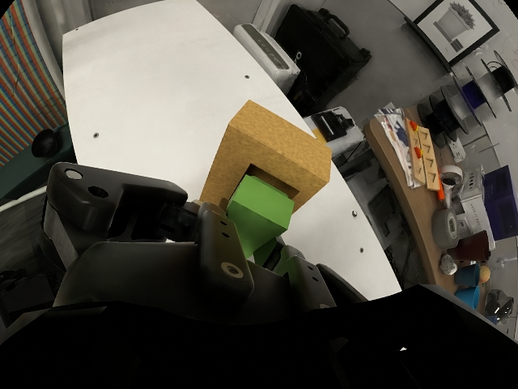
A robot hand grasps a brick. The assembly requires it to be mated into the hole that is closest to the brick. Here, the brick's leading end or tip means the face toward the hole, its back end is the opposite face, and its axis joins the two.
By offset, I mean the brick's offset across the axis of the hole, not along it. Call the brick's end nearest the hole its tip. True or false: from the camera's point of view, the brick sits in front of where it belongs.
False
